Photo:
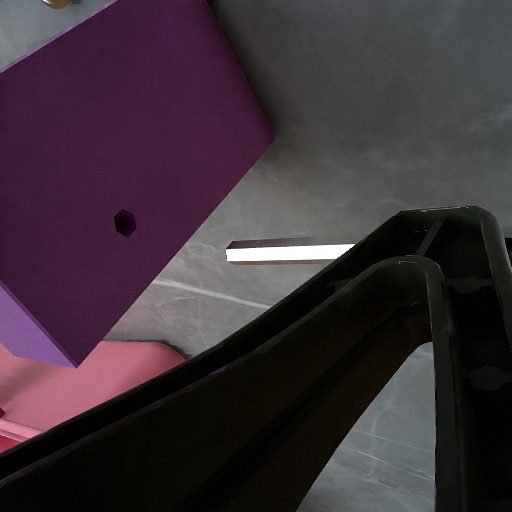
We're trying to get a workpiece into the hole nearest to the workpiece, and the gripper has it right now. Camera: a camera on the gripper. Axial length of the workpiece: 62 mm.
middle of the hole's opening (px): (125, 223)
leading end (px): (231, 253)
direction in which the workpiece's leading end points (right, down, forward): [-0.75, 0.01, 0.66]
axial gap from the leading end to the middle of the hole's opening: 28 mm
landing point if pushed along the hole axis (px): (139, 256)
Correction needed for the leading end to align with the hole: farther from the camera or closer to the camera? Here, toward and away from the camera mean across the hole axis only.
closer
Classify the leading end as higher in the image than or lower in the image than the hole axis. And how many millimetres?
lower, 7 mm
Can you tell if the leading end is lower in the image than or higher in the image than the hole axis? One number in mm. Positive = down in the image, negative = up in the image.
+7
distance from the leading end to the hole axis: 8 mm
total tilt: 1°
